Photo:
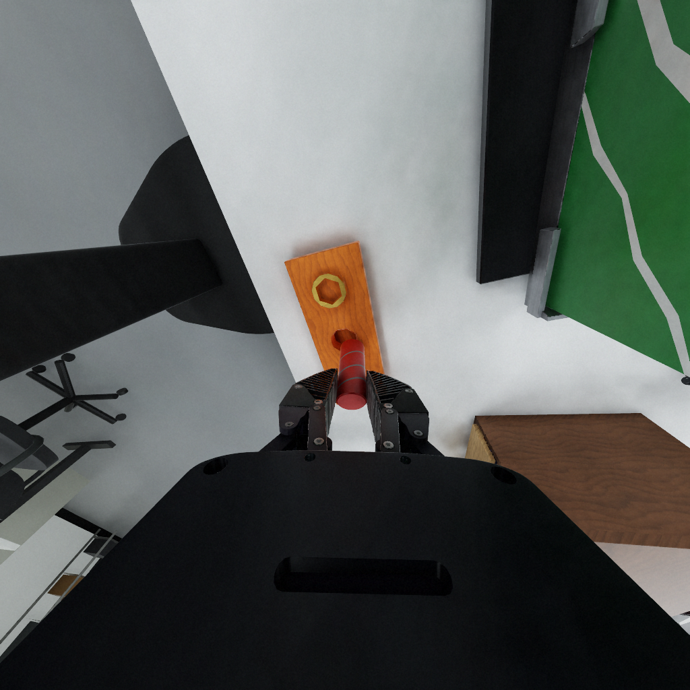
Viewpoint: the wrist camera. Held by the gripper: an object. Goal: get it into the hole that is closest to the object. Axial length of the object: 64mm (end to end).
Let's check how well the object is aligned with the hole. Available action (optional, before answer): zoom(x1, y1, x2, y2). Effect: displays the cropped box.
zoom(290, 320, 400, 430)
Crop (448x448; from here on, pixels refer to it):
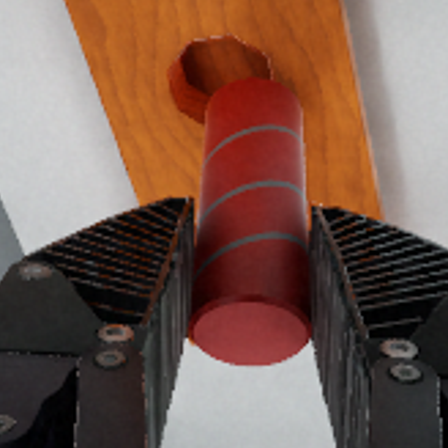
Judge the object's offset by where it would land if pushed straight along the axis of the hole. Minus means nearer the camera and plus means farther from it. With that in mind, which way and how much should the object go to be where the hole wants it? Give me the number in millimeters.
-3 mm
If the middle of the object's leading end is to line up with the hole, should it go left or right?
left
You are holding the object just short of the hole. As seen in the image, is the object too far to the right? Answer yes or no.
Yes
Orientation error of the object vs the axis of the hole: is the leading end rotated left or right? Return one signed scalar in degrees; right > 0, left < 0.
-5
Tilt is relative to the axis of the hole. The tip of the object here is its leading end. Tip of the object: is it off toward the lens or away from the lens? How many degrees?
Toward the lens, 10°
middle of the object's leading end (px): (254, 112)
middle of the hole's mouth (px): (221, 85)
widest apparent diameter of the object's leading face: 96 px
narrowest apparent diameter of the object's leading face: 71 px
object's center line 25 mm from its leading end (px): (252, 186)
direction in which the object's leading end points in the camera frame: [0.04, -0.66, 0.75]
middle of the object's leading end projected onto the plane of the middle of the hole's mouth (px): (255, 102)
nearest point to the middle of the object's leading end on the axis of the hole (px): (219, 94)
